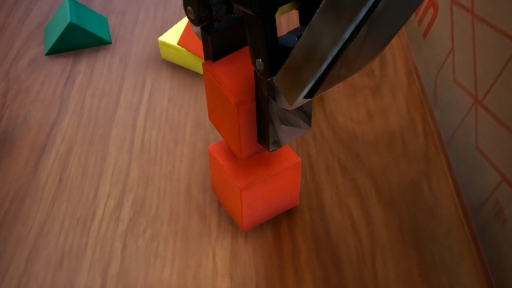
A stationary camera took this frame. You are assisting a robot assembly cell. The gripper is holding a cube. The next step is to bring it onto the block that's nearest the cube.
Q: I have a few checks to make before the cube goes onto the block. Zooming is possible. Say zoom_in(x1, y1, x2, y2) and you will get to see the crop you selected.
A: zoom_in(150, 20, 350, 220)
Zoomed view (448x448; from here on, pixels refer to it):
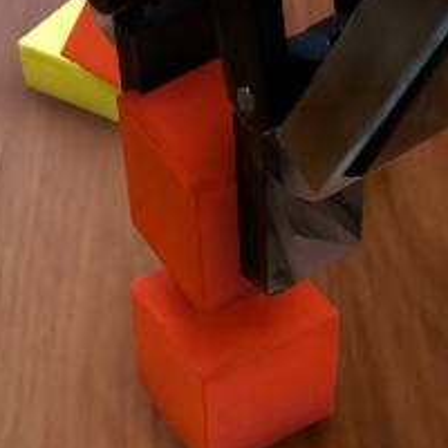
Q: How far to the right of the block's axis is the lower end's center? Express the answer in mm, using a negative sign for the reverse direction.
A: 1
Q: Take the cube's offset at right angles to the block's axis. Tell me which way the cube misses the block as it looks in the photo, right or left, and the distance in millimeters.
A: Right, 1 millimeter
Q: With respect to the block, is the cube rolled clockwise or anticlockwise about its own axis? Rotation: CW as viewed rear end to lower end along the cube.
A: clockwise
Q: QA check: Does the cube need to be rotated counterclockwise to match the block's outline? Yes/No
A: Yes
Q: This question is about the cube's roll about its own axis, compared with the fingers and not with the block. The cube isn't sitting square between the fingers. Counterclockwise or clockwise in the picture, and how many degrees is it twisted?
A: Clockwise, 8.2°
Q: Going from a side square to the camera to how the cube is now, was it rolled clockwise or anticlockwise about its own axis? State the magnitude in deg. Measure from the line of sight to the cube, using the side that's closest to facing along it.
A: anticlockwise, 27.5°
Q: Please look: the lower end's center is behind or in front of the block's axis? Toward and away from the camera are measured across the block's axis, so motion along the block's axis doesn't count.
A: behind
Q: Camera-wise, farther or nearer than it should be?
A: Farther
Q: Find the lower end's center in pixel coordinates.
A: (234, 240)
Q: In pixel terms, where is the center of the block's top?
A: (231, 297)
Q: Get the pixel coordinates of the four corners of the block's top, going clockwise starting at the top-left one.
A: (125, 282), (258, 224), (340, 312), (202, 379)
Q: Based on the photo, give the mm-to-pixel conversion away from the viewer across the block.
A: 3.8
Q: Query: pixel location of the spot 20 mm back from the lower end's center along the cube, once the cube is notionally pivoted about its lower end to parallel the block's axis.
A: (231, 157)
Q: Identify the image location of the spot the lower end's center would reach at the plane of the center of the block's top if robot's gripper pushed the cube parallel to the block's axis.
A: (236, 282)
